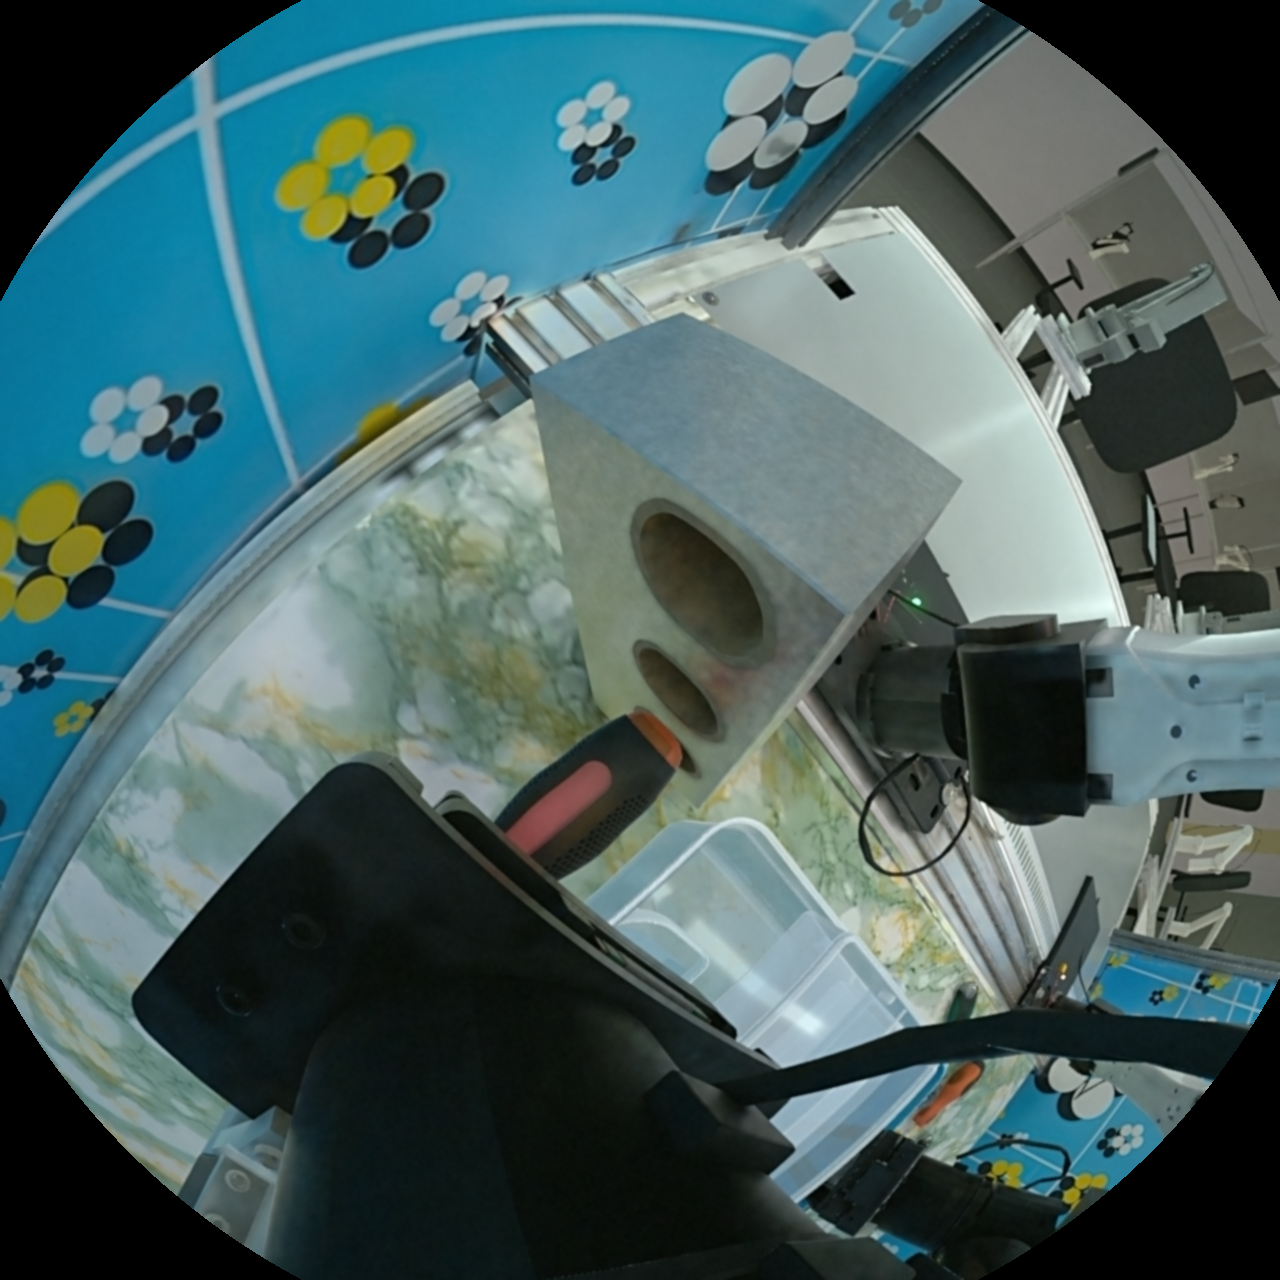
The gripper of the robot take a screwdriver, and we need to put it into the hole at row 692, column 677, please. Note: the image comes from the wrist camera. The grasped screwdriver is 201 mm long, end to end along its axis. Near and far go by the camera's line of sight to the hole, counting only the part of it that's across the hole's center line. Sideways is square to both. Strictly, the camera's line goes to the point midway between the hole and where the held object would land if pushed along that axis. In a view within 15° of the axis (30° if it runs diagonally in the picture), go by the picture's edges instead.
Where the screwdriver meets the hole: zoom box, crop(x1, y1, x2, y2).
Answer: crop(480, 570, 770, 860)
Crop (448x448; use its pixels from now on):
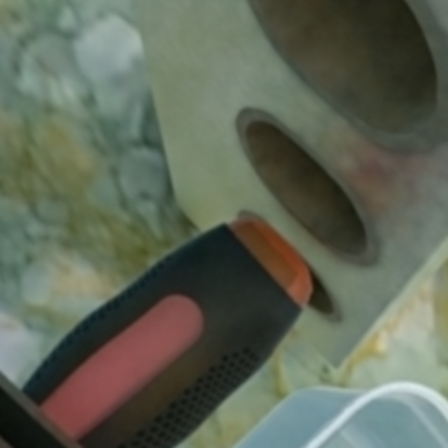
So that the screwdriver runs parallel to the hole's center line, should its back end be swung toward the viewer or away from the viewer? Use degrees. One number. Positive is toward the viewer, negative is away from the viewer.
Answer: 12
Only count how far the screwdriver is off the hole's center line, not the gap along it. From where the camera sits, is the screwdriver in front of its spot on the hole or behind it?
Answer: behind
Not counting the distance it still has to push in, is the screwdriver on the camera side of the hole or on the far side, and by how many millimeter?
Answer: On the far side, 18.3 mm.
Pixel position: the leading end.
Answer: (289, 243)
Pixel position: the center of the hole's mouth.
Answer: (304, 190)
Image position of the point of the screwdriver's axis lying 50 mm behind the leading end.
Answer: (95, 411)
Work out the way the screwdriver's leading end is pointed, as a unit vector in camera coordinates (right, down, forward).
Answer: [0.75, -0.66, 0.11]
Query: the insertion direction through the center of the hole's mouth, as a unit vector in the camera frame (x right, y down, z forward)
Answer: [0.73, -0.60, 0.31]
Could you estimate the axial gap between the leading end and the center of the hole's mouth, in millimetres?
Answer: 3.5 mm
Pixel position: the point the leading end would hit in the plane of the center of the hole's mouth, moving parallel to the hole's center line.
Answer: (303, 231)
